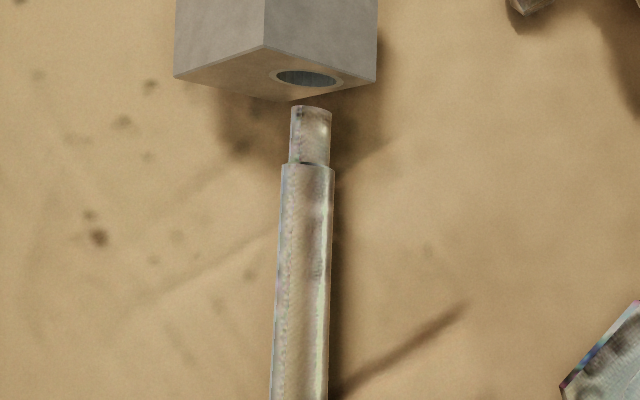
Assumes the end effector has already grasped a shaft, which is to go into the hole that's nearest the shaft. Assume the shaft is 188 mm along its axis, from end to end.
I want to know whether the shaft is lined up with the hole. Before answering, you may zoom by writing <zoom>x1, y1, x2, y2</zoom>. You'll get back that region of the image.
<zoom>160, 0, 490, 330</zoom>
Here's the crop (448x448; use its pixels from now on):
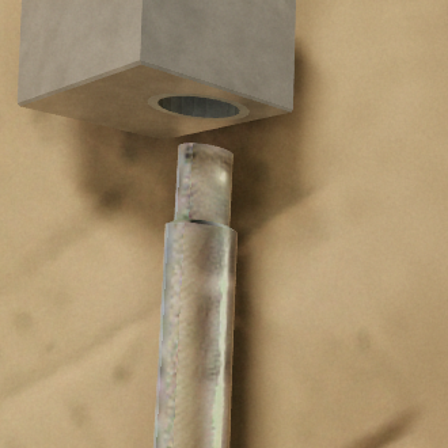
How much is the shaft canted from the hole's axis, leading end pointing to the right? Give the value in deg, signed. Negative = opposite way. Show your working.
Leading end at (206, 149)
50 mm back along its center line: (194, 397)
If it were straight, that would be at (198, 396)
The difference has a component of 3.3 px to the left
At about 5.0 px/mm, that's 3.3 / 5.0 = 0.7 mm
Its tail end leans asin(0.7 / 50) = 1° that way, so its leading end points to the right
=> 1
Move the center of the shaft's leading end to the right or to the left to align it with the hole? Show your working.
Leading end at (206, 149), hole at (199, 107)
Gap along the axis ≈ 8.6 mm
Pushed straight in, it lands at (207, 107)
Its miss has a component of 8.0 px to the right
Scale that way ≈ 4.9 px/mm
Offset = 8.0 / 4.9 = 1.6 mm
=> Left
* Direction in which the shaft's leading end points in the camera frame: [0.04, -1.00, 0.06]
